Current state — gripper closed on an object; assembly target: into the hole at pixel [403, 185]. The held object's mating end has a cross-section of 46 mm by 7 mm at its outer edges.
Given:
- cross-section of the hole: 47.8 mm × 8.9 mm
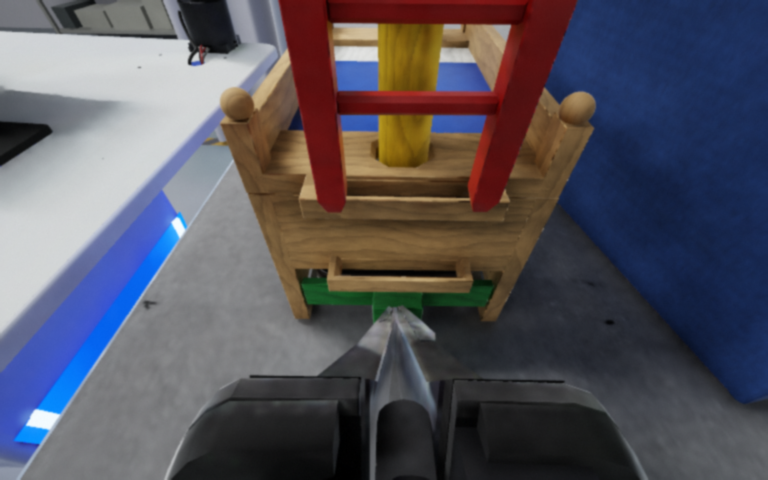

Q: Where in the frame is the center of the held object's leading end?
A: (407, 207)

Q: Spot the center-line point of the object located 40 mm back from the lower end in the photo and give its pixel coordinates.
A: (422, 42)

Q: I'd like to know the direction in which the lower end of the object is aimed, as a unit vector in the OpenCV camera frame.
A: [-0.01, 0.65, 0.76]

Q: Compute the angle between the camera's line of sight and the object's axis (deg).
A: 47°

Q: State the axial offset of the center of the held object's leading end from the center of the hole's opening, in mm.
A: 2.8 mm

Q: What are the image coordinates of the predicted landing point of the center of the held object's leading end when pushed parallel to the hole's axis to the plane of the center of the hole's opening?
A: (406, 215)

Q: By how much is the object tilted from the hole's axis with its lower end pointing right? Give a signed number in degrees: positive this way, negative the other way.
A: -1

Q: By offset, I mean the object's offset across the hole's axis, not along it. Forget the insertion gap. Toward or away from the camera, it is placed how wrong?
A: Too much toward the camera

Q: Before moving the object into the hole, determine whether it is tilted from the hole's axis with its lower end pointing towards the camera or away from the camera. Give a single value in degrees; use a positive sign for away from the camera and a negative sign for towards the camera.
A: 3

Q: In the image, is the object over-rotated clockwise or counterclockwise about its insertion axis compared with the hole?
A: counterclockwise
